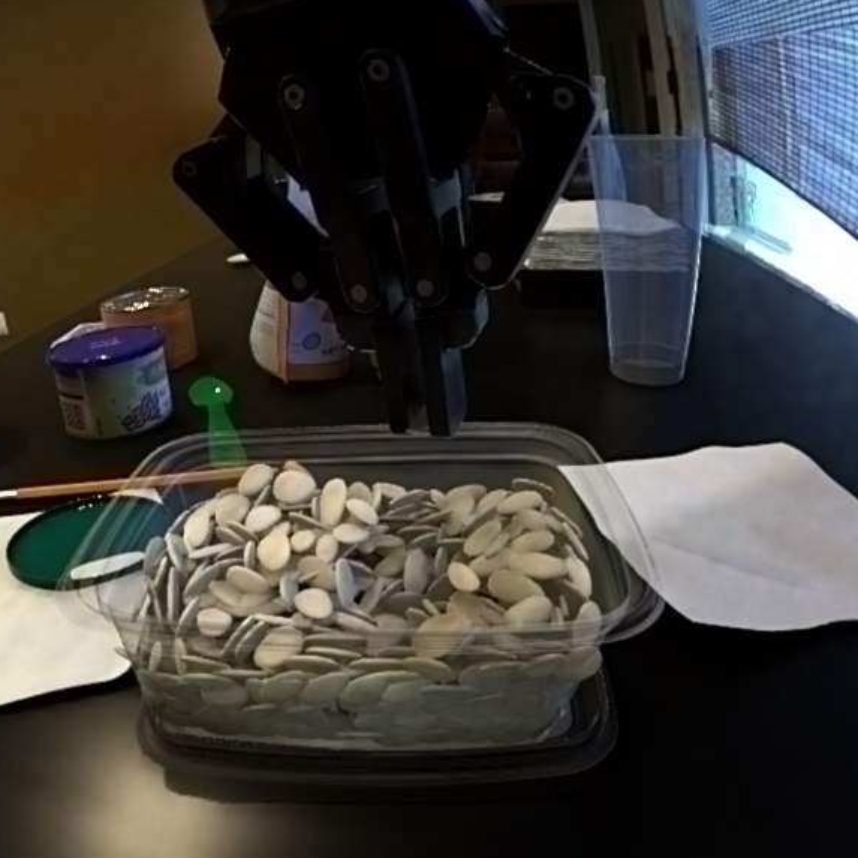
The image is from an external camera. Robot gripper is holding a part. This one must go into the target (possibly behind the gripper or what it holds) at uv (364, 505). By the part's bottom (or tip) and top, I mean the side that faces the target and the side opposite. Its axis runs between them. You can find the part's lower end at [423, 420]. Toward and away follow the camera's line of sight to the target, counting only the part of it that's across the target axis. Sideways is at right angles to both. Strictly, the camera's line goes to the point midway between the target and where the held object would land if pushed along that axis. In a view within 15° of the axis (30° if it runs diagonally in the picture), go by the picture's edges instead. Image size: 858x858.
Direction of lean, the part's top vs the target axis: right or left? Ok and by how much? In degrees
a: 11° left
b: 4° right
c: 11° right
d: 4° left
a
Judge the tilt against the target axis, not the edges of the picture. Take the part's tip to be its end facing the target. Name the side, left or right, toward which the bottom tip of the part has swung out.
right
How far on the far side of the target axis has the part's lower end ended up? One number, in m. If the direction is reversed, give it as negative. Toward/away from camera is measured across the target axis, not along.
-0.0052
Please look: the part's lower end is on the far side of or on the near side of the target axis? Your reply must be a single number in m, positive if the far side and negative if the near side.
-0.0052
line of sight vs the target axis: 61°
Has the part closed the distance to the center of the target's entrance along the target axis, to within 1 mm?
no
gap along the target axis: 0.0319 m
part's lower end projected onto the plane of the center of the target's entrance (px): [423, 511]
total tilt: 11°
